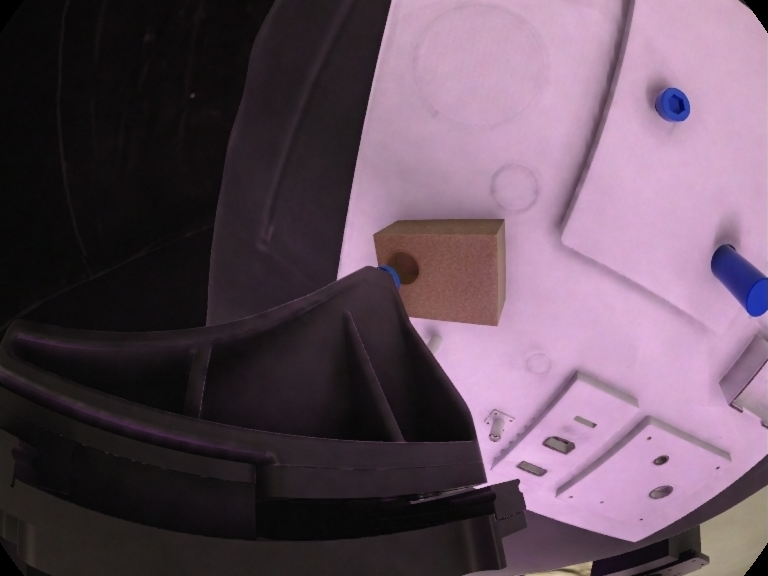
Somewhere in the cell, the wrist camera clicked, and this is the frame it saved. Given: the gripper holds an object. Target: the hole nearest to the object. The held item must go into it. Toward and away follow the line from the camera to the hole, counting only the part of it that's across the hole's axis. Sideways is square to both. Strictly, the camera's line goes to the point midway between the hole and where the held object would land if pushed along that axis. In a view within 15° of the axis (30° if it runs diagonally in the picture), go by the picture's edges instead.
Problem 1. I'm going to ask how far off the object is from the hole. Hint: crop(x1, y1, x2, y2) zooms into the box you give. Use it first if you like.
crop(350, 230, 450, 330)
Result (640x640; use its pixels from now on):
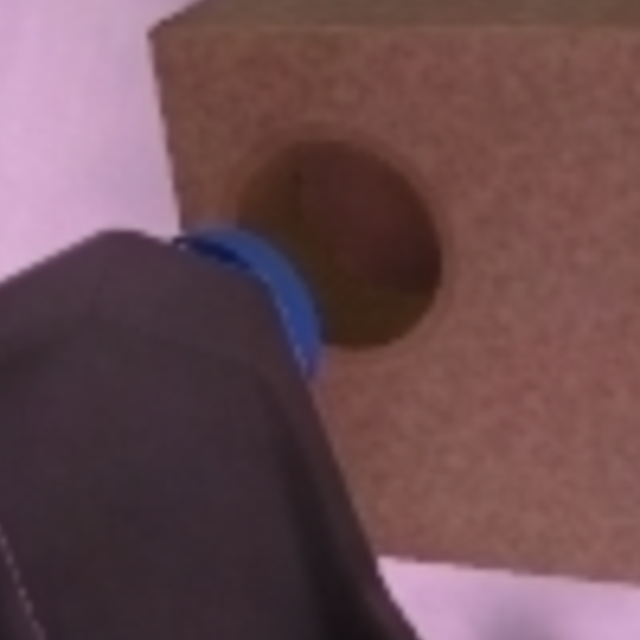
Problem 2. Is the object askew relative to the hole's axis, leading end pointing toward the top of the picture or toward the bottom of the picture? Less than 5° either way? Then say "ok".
Down
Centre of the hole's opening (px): (336, 246)
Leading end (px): (234, 330)
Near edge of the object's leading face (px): (300, 271)
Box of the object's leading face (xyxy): [151, 224, 323, 434]
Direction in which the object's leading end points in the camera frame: [0.60, -0.24, 0.76]
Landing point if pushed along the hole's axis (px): (329, 245)
